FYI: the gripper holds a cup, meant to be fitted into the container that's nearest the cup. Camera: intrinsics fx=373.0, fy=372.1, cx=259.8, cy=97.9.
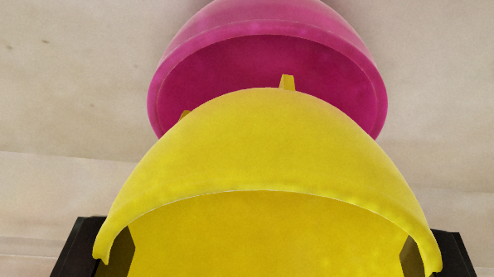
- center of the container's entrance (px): (266, 124)
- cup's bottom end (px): (267, 145)
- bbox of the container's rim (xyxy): [155, 34, 378, 182]
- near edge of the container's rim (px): (266, 34)
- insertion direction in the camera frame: [0.01, -0.72, 0.70]
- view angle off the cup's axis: 46°
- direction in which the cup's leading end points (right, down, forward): [0.03, -0.62, 0.78]
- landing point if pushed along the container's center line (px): (267, 131)
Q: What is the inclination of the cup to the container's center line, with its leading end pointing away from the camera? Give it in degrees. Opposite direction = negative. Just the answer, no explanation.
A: 7
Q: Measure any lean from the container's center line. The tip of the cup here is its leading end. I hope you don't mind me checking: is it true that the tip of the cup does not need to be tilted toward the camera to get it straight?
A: No
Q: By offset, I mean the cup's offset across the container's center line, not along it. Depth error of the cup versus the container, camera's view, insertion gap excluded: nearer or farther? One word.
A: farther
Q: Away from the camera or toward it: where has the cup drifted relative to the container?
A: Away from it
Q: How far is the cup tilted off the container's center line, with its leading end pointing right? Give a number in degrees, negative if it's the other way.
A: 1
